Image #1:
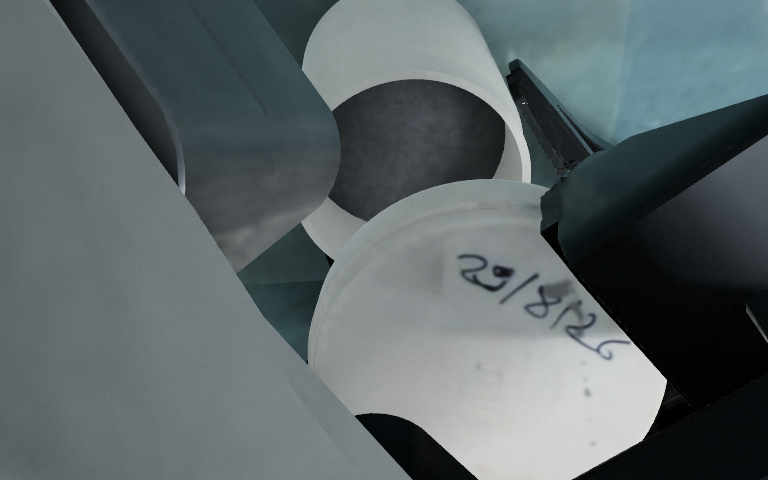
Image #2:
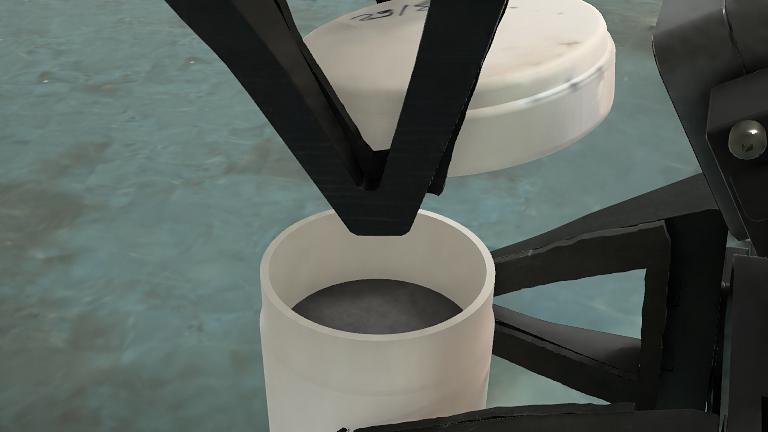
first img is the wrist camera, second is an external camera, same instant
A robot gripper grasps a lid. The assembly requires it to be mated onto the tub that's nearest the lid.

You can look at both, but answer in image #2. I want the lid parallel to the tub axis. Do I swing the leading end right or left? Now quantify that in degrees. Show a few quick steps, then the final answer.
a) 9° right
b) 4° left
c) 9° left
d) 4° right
Leading end at [452, 107]
10 mm back along its center line: [447, 59]
If it were straight, that would be at [454, 59]
The difference has a component of 7.6 px left
At about 5.16 px/mm, that's 7.6 / 5.16 = 1.5 mm
Its back end leans asin(1.5 / 10) = 9° that way, so its leading end points right
So: c
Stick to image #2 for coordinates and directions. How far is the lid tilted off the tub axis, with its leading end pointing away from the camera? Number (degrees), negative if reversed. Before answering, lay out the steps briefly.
Leading end at [452, 107]
10 mm back along its center line: [447, 59]
If it were straight, that would be at [454, 59]
The difference has a component of 0.6 px farther from the camera
At about 1.89 px/mm, that's 0.6 / 1.89 = 0.3 mm
Its back end leans asin(0.3 / 10) = 2° that way, so its leading end points closer to the camera
So: -2
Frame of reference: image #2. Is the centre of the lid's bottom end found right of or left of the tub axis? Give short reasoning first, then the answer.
Leading end at [452, 107], tub at [377, 264]
Gap along the axis ≈ 39.9 mm
Pushed straight on, it lands at [442, 270]
Its miss has a component of 65.1 px right
Scale that way ≈ 4.43 px/mm
Offset = 65.1 / 4.43 = 14.7 mm
So: right
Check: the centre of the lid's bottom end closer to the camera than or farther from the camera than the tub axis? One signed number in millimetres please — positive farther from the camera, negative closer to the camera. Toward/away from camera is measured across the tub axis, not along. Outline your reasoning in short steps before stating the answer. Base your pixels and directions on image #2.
Image #2: leading end at [452, 107], tub at [377, 264]
Image #1: leading end at [483, 333], tub at [411, 184]
Let g be the gap along the axis, d the offset away from image #2's camera, and s the offset to the right in image #2
s ≈ 14.7 mm
In image #2 it looks 31.5 mm out along the axis: 0.82 g + 0.57 d - 0.03 s = 31.5
In image #1 it looks 29.4 mm out along the axis: 0.48 g - 0.61 d + 0.63 s = 29.4
Solving: g = 40.0 mm, d = -1.5 mm
So: -1.5
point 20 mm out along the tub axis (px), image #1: [418, 232]
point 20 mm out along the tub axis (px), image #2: [378, 187]
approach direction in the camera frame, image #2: [-0.01, 0.85, 0.53]
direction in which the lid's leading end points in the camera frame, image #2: [0.13, 0.86, 0.49]
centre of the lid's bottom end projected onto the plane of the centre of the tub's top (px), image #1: [457, 222]
